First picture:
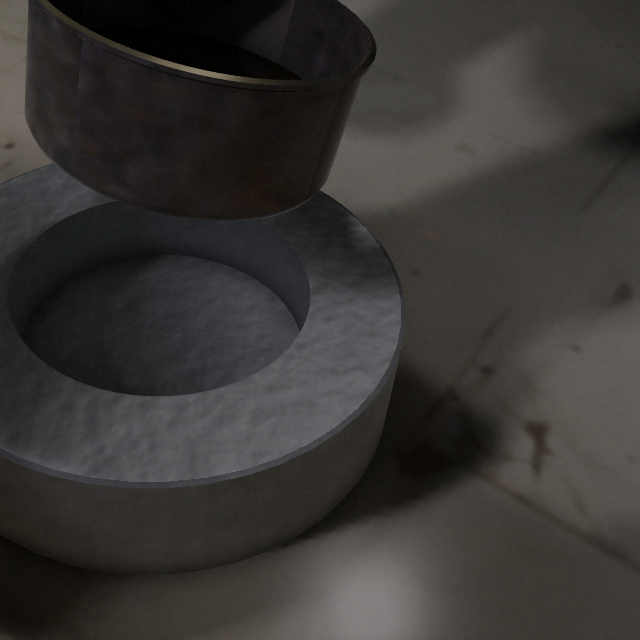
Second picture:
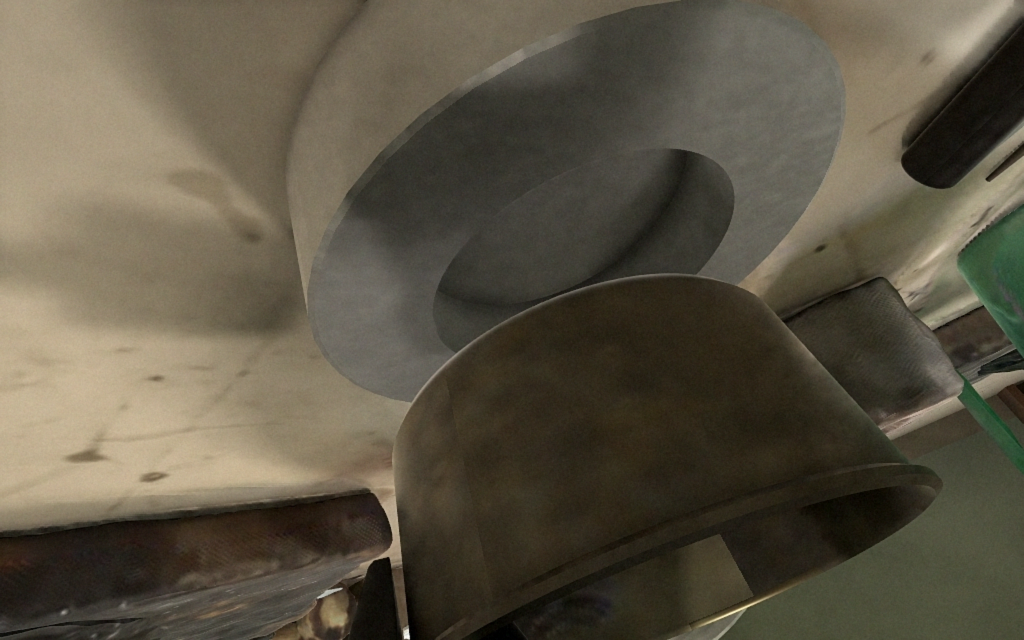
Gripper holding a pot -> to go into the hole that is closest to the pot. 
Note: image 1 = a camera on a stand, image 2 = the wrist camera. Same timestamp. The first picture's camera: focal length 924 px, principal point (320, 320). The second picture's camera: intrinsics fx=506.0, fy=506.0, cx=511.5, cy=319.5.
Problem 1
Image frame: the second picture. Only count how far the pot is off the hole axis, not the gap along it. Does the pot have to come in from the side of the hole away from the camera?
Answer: No
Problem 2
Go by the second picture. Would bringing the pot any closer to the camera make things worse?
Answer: Yes
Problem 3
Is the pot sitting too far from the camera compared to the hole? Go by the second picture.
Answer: No
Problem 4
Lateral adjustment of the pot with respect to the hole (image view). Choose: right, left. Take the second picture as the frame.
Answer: Right
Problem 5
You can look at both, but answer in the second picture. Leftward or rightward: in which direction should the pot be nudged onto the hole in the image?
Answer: Rightward
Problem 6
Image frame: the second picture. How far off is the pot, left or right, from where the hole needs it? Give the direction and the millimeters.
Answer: 13.4 mm left
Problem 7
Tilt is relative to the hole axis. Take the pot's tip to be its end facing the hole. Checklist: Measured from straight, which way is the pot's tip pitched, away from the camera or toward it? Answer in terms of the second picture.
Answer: The tip is pitched 10.6° away from the camera.
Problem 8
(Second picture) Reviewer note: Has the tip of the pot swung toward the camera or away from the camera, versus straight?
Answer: The tip has swung 10.6° away from the camera.
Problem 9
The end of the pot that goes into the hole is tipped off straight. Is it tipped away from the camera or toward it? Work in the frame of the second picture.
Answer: away
